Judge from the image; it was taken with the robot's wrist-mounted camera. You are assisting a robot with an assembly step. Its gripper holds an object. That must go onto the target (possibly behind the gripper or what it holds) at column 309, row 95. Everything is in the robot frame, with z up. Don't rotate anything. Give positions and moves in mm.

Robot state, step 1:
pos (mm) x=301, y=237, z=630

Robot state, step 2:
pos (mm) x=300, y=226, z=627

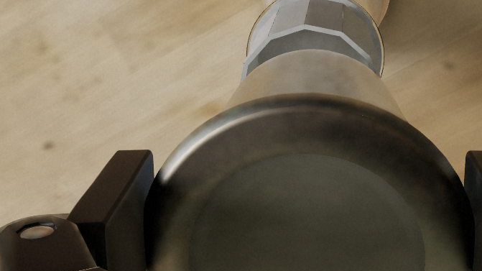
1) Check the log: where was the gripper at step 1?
x=301, y=237, z=630
